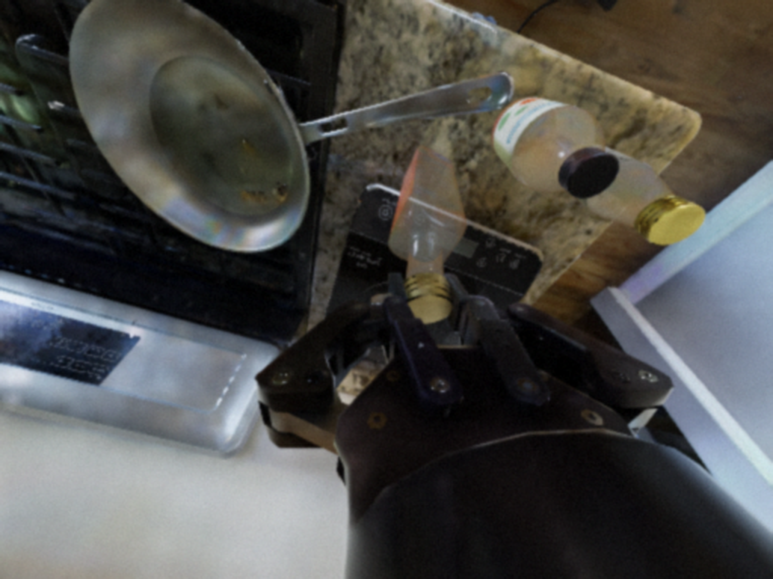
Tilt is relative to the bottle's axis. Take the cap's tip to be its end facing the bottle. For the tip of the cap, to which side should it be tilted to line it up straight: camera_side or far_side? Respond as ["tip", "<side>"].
["tip", "far_side"]
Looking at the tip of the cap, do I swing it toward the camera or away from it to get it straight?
Away
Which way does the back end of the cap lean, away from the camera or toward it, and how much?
Away from the camera, 12 degrees.
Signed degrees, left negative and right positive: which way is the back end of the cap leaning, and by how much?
+8°
